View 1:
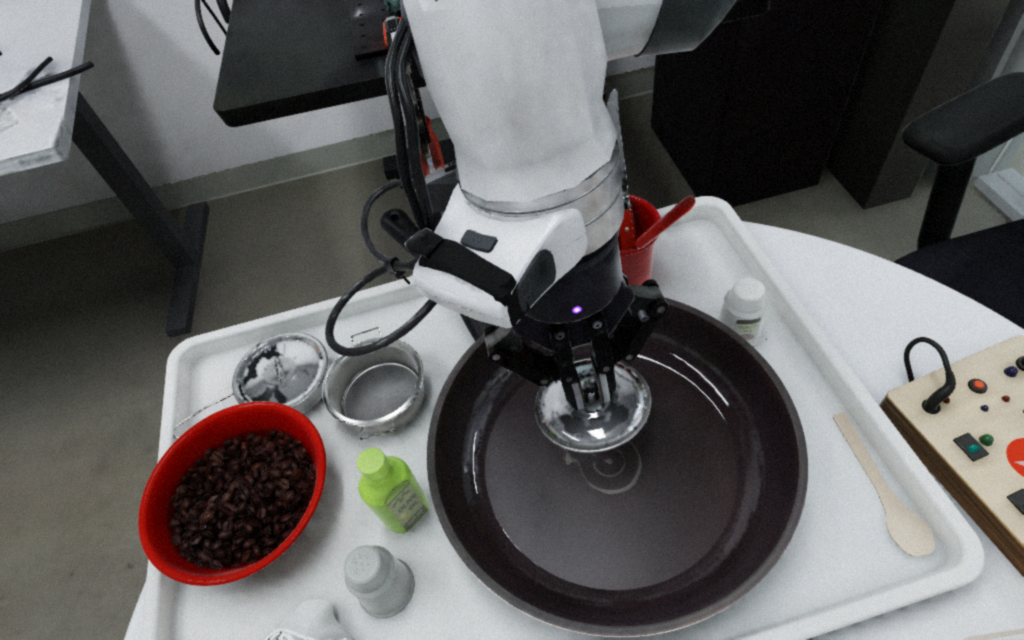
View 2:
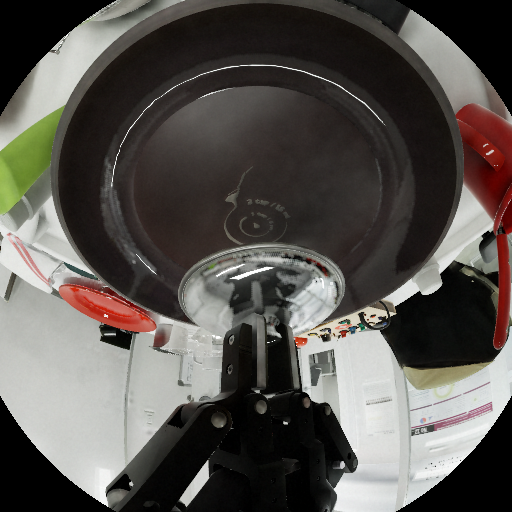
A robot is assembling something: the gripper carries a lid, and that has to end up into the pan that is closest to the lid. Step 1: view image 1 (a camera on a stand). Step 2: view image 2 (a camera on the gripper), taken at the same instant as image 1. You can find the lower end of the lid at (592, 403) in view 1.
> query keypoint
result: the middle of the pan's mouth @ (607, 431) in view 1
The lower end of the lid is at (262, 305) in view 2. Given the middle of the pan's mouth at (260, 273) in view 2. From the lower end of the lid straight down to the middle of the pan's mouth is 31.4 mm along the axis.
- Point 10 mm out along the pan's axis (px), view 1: (607, 426)
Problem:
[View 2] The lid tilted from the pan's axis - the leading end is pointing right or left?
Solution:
Left
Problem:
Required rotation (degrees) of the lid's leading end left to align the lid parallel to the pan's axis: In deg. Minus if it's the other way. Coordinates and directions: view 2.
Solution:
-2
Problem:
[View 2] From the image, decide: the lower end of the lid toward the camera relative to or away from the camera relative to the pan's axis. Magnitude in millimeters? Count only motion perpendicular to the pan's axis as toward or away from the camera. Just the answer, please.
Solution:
15.6 mm toward
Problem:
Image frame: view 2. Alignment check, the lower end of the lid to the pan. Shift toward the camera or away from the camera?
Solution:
Away
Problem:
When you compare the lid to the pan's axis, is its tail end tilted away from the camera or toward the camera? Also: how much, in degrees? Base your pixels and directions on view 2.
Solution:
9° toward
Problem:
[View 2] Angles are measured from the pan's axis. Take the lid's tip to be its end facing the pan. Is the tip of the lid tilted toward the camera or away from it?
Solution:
away
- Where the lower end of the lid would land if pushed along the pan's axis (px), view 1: (592, 421)
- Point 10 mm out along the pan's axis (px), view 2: (260, 285)
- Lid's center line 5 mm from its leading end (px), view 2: (263, 312)
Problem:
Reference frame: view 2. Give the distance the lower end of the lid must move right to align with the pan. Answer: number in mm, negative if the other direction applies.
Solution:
-1.1
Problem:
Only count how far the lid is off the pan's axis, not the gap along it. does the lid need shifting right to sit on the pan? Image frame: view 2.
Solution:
no
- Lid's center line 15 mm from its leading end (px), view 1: (589, 392)
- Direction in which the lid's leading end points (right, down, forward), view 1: [0.22, 0.69, 0.69]
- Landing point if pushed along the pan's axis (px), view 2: (261, 260)
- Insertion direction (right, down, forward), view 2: [-0.01, -0.80, 0.60]
